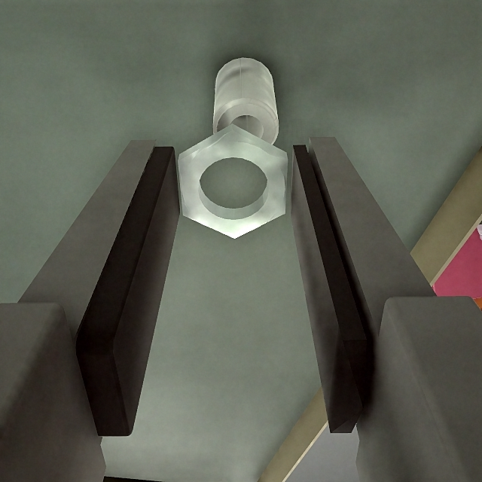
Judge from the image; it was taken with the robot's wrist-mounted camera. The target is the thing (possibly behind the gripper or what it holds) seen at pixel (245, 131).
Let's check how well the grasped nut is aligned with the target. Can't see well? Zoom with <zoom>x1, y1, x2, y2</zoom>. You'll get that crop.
<zoom>110, 20, 350, 260</zoom>
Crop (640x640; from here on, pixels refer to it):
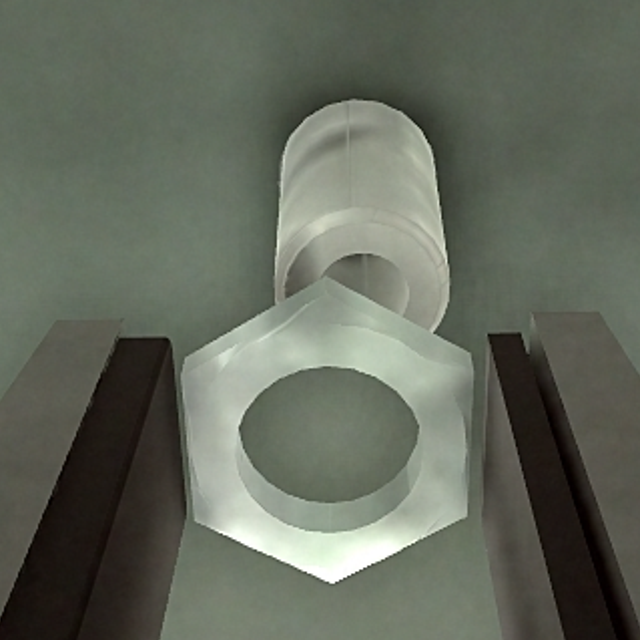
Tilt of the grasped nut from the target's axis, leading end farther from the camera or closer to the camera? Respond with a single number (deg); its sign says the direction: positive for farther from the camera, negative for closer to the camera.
7
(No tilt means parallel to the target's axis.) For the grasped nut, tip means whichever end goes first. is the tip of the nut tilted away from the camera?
yes
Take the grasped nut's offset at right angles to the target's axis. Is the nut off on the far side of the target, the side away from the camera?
Yes
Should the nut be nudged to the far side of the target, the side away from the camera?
No
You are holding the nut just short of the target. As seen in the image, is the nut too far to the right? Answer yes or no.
No
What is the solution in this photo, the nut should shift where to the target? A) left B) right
B
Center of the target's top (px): [361, 296]
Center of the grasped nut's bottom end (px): [329, 425]
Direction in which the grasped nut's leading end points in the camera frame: [-0.01, -0.57, 0.82]
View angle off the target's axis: 29°
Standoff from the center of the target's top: 5 mm
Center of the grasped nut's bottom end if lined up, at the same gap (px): [362, 334]
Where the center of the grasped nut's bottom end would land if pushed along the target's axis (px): [329, 384]
